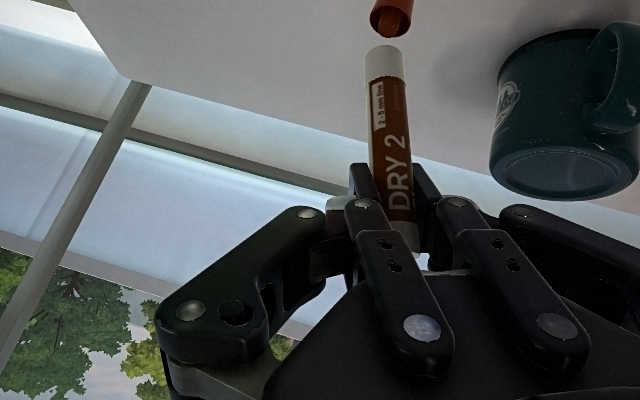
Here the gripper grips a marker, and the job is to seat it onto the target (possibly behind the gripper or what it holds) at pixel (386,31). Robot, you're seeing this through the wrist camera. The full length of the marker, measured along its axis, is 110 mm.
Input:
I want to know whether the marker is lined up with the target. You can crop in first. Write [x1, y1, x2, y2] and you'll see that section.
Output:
[320, 10, 430, 120]
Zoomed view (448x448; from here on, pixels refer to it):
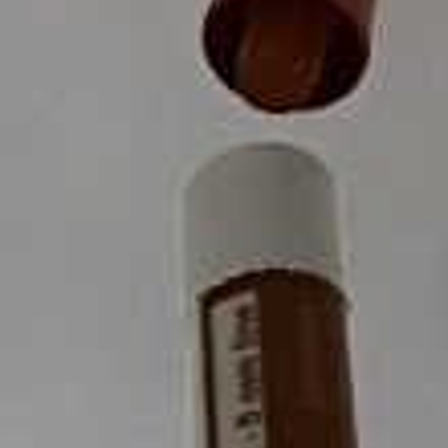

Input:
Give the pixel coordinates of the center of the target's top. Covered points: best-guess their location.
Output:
[272, 86]

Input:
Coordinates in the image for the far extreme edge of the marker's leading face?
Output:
[241, 251]

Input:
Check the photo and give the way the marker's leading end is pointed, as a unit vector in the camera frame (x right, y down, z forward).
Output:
[0.00, -0.93, 0.38]

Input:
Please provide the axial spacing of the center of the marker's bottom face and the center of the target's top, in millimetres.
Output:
10

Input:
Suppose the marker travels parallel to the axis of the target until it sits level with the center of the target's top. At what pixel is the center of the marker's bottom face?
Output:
[278, 123]

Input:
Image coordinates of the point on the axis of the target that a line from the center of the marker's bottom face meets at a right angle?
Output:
[250, 161]

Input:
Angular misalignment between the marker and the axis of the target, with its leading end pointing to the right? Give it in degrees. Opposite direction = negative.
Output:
-16

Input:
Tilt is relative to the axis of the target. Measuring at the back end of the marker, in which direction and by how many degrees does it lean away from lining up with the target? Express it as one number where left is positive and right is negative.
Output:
-16°

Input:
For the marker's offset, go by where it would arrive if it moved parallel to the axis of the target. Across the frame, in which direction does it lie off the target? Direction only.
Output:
right

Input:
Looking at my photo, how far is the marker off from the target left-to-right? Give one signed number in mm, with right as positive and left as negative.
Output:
+2 mm

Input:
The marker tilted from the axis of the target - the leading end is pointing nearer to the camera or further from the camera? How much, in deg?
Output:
3° further

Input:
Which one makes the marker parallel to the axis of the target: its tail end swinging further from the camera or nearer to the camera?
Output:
further

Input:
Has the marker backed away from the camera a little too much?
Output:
Yes

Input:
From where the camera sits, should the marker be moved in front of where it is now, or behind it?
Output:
in front

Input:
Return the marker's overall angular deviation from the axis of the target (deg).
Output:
16
